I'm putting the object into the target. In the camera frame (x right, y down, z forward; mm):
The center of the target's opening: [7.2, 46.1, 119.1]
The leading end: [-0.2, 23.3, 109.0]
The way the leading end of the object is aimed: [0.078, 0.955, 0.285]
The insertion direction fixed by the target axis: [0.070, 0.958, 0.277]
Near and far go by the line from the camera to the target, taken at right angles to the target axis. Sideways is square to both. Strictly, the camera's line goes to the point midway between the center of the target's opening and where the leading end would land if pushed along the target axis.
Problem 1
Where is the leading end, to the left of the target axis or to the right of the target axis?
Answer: left

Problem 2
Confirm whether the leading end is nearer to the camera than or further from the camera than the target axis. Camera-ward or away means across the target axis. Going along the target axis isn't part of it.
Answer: nearer

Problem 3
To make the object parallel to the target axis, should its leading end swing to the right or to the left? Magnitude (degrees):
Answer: 0 deg

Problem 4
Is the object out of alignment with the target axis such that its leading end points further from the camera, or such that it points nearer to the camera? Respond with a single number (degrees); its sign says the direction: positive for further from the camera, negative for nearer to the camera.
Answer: 0
